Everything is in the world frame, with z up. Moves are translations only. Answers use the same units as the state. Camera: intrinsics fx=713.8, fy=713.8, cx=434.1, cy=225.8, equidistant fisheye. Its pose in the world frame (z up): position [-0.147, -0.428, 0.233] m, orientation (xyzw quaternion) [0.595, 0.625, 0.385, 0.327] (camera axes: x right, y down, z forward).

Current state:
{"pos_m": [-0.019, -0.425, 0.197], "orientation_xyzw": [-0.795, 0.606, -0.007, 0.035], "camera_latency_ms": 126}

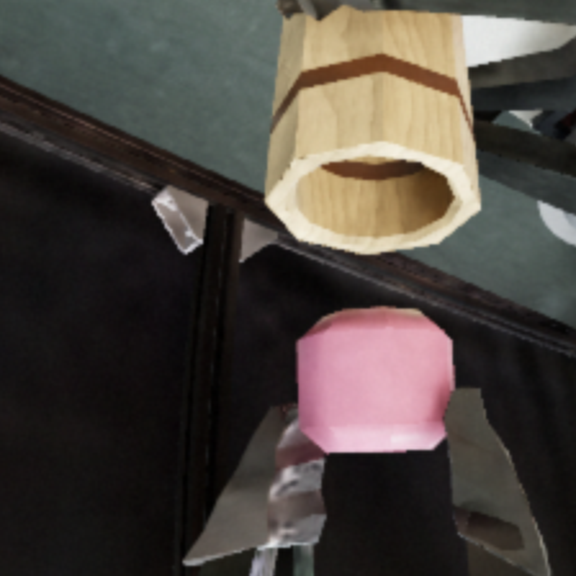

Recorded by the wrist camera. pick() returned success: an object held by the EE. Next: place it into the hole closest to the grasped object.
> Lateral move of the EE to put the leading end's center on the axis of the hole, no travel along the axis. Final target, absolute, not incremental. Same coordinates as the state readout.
[-0.016, -0.425, 0.197]
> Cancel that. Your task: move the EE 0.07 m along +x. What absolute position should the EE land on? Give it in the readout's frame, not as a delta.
[0.051, -0.425, 0.197]
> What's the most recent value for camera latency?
126 ms
